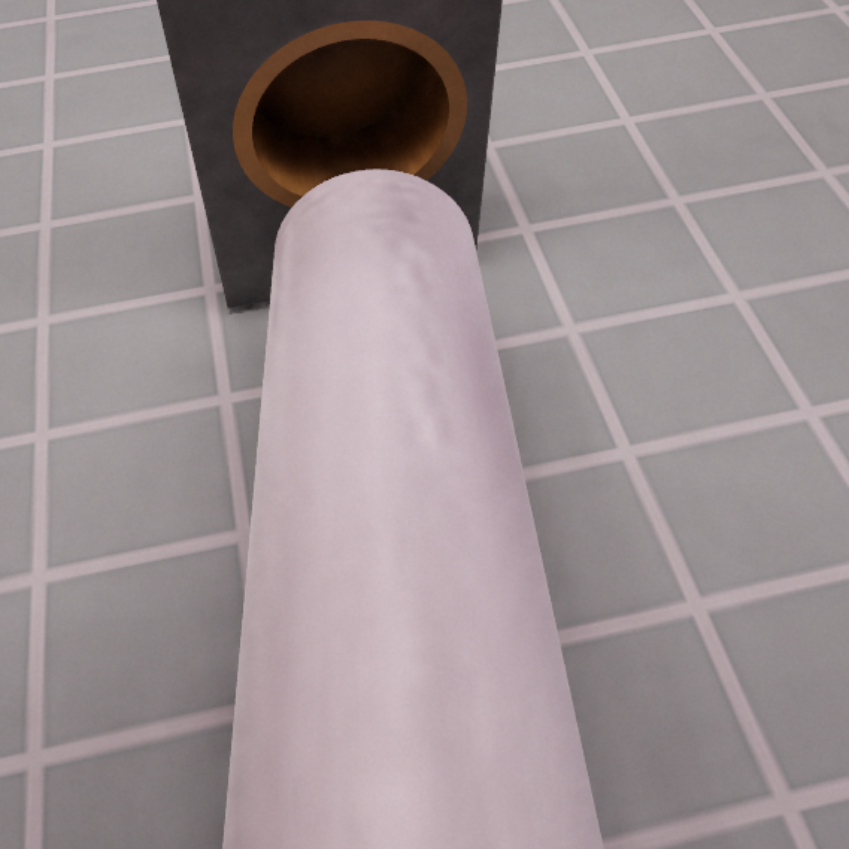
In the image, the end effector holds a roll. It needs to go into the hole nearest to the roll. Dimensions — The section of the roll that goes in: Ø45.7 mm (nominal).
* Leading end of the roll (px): (374,252)
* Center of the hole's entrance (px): (352,127)
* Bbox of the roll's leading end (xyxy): [276, 166, 472, 327]
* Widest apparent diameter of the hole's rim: 201 px
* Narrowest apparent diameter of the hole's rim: 157 px
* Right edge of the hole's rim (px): (448,97)
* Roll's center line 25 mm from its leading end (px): (378,321)
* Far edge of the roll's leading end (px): (393,325)
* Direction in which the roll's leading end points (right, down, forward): [-0.03, -0.64, 0.77]
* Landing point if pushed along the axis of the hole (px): (354,183)
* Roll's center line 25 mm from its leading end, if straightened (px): (398,336)
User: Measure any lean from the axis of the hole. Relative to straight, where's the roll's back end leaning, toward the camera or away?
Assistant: It's leaning toward the camera.
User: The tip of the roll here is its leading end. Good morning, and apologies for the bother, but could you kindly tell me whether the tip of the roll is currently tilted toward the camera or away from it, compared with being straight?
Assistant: Away
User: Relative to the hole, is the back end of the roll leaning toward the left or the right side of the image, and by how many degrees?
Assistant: Toward the left side, 7 degrees
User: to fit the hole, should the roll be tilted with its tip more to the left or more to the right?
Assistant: left
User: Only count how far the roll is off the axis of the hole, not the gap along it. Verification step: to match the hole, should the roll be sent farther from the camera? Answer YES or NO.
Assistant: NO
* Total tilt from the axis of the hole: 15°
